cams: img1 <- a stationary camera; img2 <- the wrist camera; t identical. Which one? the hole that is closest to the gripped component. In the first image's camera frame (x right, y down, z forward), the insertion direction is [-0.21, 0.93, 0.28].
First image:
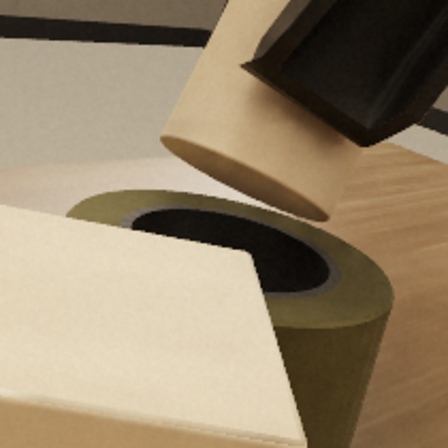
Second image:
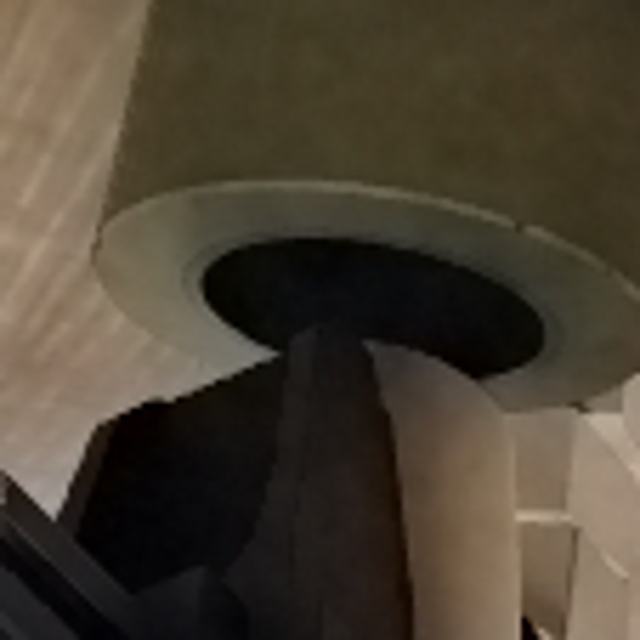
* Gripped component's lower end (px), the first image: (243, 181)
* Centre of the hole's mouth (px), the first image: (230, 247)
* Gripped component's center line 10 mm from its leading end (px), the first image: (272, 121)
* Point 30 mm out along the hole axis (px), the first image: (276, 60)
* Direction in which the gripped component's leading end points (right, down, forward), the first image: [-0.44, 0.89, -0.10]
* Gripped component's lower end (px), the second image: (360, 454)
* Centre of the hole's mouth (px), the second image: (372, 315)
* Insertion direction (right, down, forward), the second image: [0.14, -0.90, 0.42]
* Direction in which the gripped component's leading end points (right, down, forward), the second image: [0.03, -0.64, 0.77]
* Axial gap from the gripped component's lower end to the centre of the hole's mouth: 12.0 mm
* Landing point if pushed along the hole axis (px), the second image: (379, 333)
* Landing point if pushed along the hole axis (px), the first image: (225, 255)
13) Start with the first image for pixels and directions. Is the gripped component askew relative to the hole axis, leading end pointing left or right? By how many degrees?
Left, 12°
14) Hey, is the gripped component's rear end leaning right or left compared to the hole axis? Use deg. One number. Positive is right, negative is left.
+12
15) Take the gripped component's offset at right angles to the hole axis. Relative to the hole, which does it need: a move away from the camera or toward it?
away
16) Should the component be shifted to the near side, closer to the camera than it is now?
No
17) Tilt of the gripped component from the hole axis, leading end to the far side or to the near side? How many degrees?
Near side, 23°
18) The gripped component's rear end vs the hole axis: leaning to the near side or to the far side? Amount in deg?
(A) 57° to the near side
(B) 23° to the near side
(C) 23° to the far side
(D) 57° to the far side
C
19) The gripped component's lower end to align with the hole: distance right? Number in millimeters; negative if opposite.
+0.5
